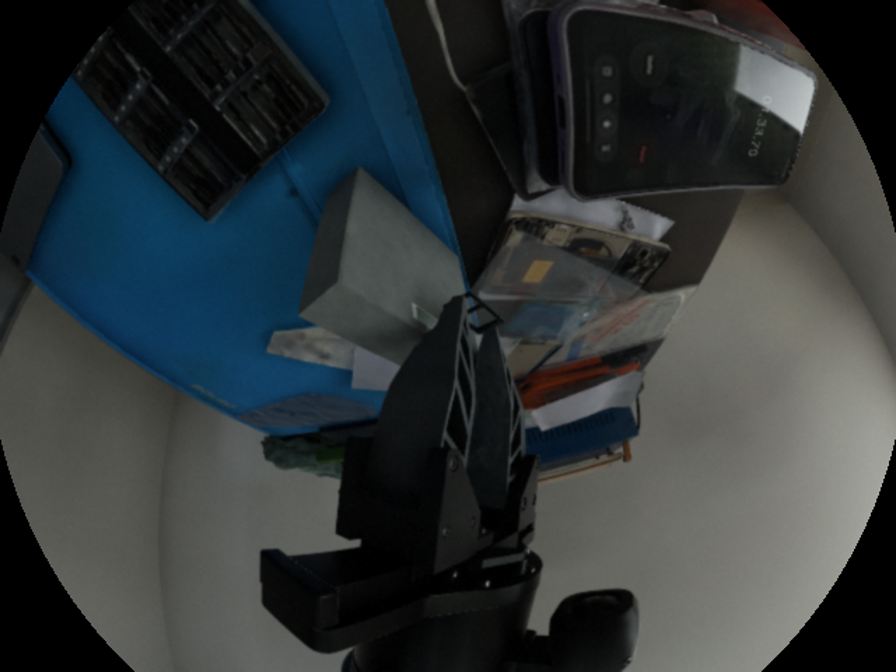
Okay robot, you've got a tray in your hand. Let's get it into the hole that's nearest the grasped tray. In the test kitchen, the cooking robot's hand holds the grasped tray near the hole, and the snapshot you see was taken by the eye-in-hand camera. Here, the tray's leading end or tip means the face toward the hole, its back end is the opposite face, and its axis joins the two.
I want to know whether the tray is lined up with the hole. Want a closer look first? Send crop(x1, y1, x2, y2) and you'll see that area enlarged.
crop(380, 270, 520, 410)
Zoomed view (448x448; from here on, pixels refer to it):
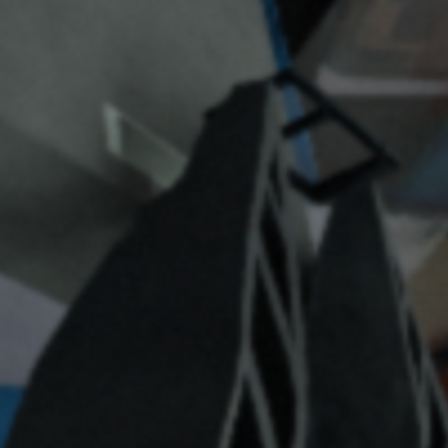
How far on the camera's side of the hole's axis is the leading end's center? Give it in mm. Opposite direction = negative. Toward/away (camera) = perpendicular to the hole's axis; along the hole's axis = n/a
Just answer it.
-7.5
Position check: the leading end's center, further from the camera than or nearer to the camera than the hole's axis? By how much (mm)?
7.5 mm further
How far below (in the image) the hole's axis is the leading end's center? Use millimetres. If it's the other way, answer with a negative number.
-0.2
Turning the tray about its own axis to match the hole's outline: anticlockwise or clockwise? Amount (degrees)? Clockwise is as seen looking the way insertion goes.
4 degrees clockwise
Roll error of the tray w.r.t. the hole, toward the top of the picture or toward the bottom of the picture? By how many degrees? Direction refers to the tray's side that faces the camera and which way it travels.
4 degrees down
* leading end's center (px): [261, 164]
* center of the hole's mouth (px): [207, 193]
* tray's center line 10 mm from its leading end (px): [324, 133]
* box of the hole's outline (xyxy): [117, 113, 284, 261]
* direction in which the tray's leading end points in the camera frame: [-0.81, 0.38, 0.44]
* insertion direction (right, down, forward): [-0.80, 0.41, 0.43]
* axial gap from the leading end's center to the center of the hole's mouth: 5.6 mm
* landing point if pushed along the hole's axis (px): [228, 181]
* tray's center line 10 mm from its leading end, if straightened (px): [323, 131]
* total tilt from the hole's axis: 2 degrees
